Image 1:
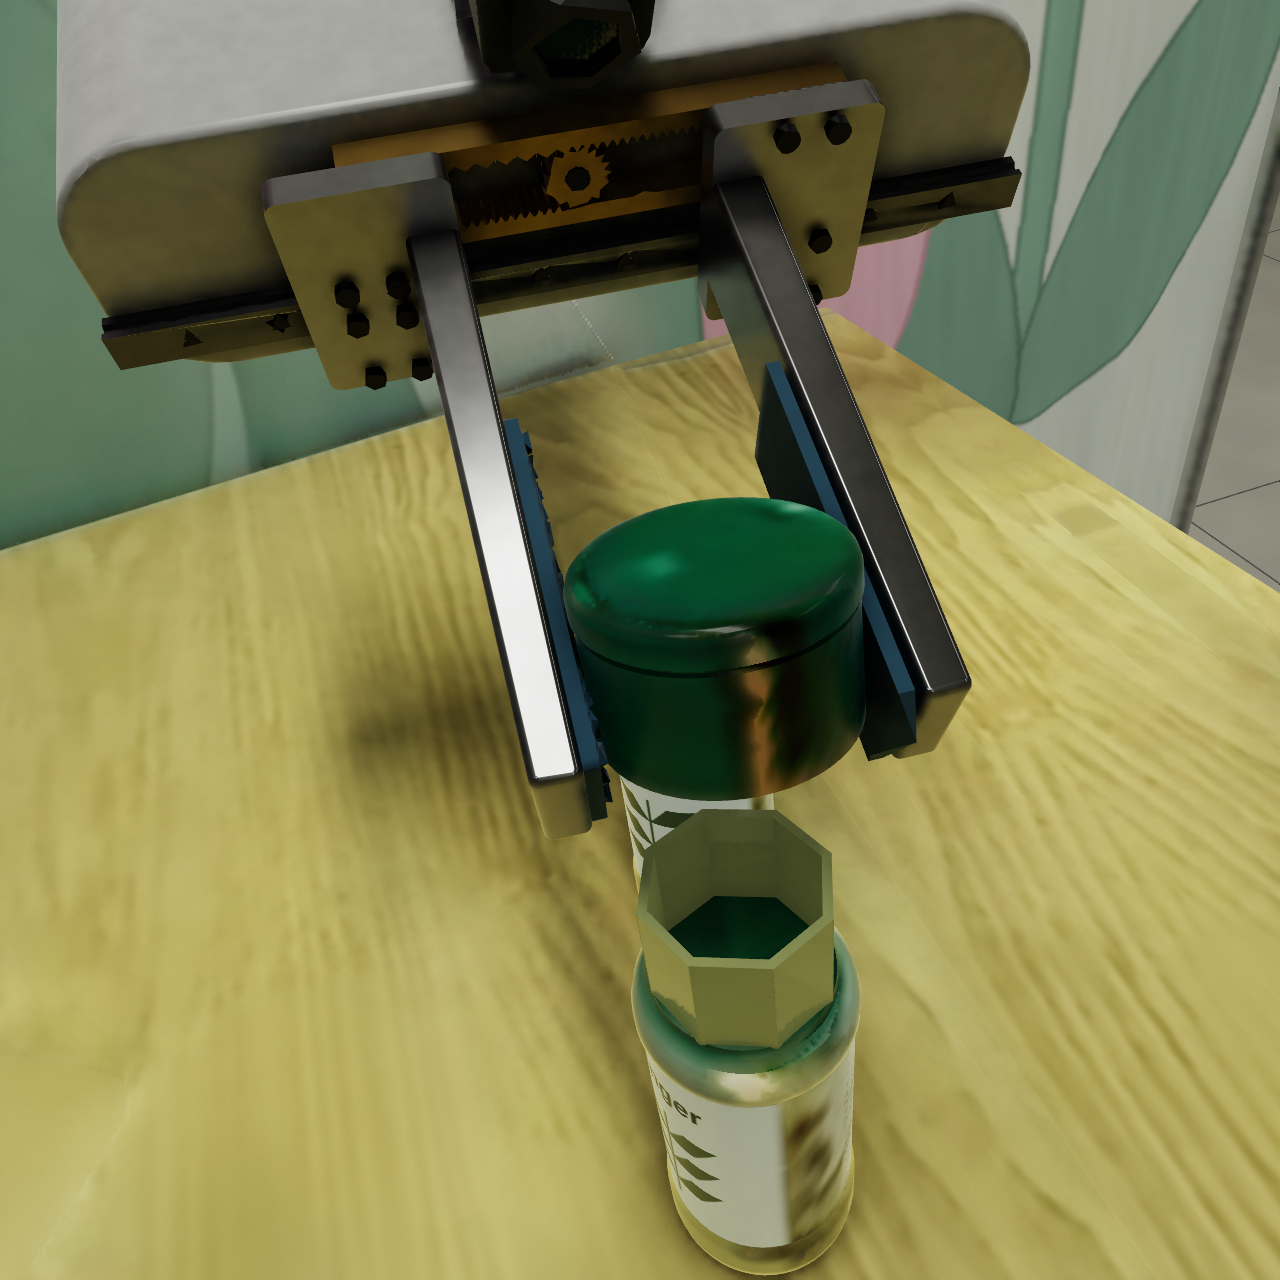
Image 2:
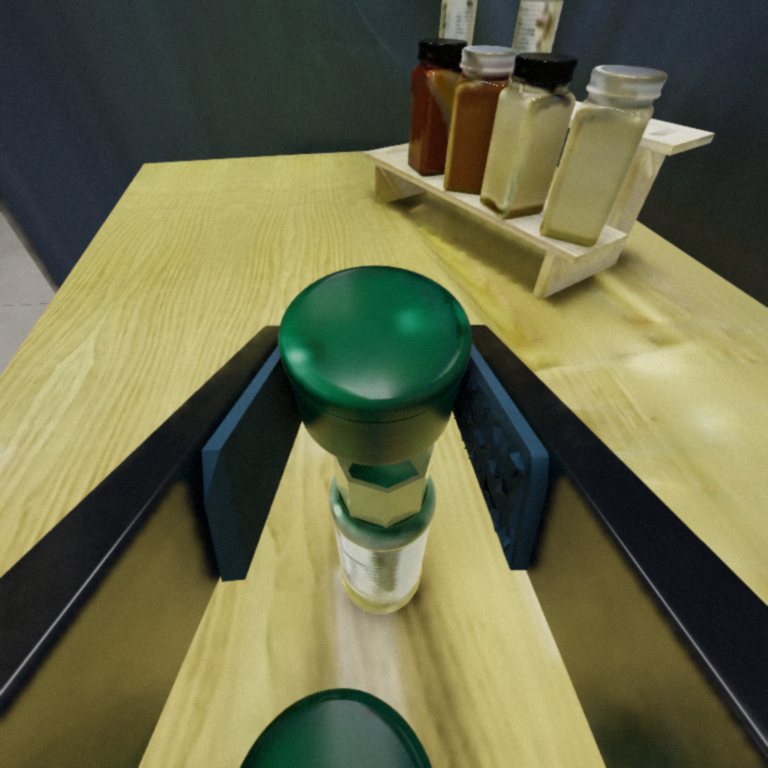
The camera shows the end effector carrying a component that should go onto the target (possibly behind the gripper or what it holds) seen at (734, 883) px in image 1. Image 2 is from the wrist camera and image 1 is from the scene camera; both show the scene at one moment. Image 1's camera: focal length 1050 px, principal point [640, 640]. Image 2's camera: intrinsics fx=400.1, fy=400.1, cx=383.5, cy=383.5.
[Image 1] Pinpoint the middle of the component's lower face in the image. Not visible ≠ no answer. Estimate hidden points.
[728, 715]

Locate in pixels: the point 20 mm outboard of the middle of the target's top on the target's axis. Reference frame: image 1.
[726, 787]

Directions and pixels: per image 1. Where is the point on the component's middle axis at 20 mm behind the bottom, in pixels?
[711, 578]

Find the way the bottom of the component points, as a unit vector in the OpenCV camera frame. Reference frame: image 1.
[0.14, 0.85, 0.51]

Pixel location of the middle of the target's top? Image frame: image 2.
[384, 446]

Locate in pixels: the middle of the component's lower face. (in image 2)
[375, 395]

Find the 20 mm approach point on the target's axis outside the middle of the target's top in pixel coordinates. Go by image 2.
[385, 399]

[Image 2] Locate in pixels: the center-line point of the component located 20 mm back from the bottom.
[375, 335]

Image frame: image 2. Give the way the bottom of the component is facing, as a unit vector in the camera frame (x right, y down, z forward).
[-0.01, 0.58, 0.81]

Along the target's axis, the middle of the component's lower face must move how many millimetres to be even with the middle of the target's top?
27.1 mm

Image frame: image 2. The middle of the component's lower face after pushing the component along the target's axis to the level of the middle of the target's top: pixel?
[376, 463]

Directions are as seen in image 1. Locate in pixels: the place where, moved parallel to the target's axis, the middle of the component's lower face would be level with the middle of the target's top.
[739, 850]

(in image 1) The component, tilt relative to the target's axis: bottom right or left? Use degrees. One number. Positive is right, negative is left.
2

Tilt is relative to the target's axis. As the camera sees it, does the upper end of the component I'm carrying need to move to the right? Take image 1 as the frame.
Yes

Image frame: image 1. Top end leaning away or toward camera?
away

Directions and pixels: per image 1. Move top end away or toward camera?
toward

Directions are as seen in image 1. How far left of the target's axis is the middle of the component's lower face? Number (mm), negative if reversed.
-1.0

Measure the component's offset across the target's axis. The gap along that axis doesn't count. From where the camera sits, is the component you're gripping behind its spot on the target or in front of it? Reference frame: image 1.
Behind

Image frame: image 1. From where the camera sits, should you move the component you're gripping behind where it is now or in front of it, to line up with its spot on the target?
In front

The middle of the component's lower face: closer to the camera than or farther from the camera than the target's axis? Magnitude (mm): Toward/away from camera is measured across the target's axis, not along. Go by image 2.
closer, 5.4 mm

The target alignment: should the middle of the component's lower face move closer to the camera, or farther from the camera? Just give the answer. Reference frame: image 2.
farther
